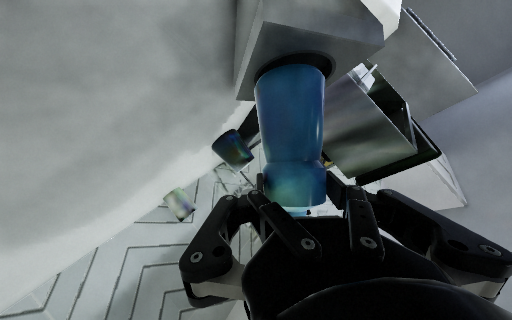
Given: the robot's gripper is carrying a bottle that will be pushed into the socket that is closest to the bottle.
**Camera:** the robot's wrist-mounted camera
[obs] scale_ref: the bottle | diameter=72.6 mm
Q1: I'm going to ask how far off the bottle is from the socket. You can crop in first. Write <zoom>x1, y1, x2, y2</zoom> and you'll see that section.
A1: <zoom>160, 10, 390, 240</zoom>
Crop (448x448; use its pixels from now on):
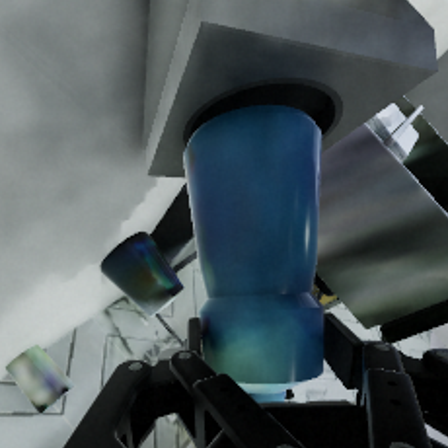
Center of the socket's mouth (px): (258, 133)
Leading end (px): (249, 143)
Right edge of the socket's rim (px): (334, 119)
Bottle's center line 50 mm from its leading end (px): (254, 234)
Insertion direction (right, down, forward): [-0.06, -1.00, 0.04]
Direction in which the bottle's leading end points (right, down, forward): [-0.05, -1.00, 0.03]
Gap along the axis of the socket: 0.21 cm
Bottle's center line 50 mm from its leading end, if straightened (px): (255, 234)
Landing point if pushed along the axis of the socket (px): (248, 140)
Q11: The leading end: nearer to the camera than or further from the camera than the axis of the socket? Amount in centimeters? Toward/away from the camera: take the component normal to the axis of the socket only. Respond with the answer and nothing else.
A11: Further, 0.51 cm
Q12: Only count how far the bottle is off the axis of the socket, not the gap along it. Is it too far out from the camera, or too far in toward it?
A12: Too far out from the camera, 5.1 mm.
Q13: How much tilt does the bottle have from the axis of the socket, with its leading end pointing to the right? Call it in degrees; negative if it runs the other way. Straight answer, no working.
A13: 1
